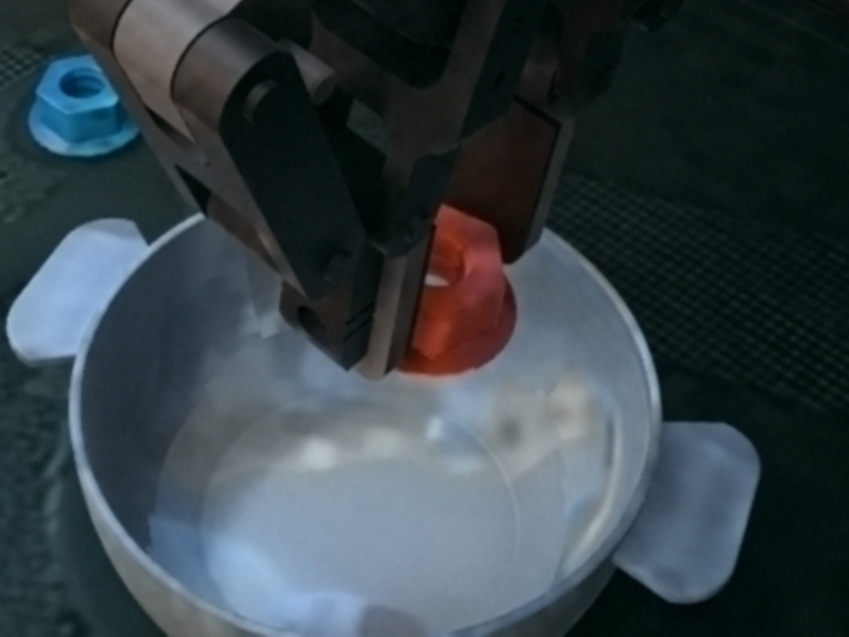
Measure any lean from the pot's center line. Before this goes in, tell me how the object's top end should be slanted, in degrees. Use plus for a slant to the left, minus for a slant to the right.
+5°
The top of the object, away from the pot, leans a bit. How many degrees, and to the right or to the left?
5° to the right
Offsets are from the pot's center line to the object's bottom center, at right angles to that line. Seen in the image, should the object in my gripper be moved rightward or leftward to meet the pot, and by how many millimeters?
Leftward, 10.1 mm
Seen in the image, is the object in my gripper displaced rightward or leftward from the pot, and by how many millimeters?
Rightward, 10.1 mm
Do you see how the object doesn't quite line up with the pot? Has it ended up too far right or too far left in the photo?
It's ended up too far right.
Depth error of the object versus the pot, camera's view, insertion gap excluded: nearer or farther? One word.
nearer
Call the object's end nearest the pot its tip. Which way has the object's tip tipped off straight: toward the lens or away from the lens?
Away from the lens, by 3°.
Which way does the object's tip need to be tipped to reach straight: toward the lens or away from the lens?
Toward the lens, by 3°.
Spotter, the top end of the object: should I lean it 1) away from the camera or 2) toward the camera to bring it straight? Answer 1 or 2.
1
